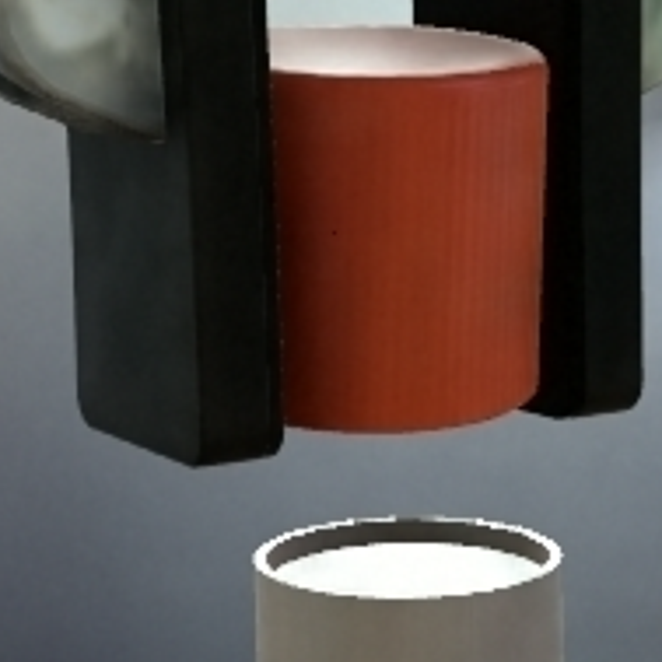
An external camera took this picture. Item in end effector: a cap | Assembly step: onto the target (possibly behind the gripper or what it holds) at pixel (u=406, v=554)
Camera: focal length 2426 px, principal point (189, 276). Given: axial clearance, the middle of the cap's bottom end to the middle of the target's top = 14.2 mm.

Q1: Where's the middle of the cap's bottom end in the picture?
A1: (359, 379)

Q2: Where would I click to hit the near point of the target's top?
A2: (409, 597)

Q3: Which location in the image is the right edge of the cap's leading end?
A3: (537, 384)

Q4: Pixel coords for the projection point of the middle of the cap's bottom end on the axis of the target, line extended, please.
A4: (402, 375)

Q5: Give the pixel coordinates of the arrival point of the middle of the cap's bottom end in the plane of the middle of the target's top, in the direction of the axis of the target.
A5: (365, 560)

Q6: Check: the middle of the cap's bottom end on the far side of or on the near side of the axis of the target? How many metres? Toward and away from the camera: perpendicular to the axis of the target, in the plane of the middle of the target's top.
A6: 0.0015 m to the near side

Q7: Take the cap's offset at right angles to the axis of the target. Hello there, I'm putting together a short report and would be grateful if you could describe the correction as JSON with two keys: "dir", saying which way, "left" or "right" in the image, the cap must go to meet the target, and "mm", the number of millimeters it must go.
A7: {"dir": "right", "mm": 3.2}

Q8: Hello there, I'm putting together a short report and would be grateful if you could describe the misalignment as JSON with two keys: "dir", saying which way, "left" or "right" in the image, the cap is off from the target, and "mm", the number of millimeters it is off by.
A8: {"dir": "left", "mm": 3.2}

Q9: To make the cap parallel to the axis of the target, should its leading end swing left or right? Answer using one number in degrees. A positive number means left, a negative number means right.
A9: -3

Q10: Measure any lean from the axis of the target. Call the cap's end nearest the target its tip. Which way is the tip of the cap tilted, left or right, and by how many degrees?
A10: Left, 3 degrees

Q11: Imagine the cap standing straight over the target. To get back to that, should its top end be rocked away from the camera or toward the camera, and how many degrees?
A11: Away from the camera, 6 degrees.
